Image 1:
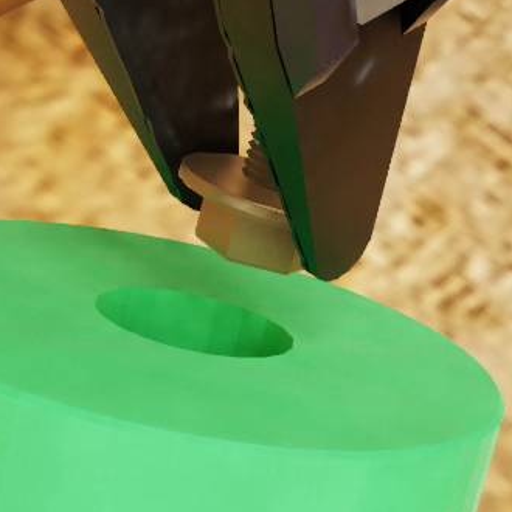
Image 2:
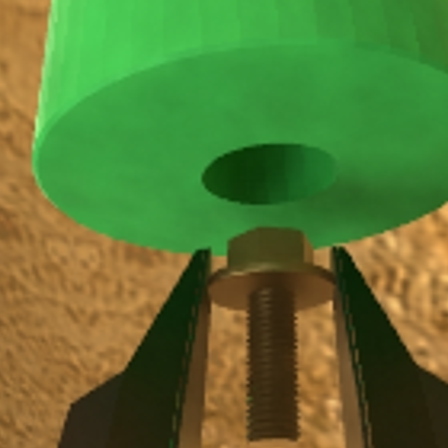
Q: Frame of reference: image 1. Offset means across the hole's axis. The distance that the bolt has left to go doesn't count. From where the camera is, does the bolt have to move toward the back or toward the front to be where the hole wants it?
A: front
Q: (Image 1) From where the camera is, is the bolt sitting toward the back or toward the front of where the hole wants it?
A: back
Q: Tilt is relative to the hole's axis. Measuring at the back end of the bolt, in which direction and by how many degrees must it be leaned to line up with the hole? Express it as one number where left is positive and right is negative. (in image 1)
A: +2°
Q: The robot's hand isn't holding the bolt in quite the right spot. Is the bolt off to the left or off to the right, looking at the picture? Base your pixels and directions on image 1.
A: It's off to the right.
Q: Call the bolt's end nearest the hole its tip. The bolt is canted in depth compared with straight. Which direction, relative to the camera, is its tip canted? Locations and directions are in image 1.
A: Away from the camera
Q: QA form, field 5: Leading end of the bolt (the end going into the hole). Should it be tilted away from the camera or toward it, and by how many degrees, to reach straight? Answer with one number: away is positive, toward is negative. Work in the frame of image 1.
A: -3°
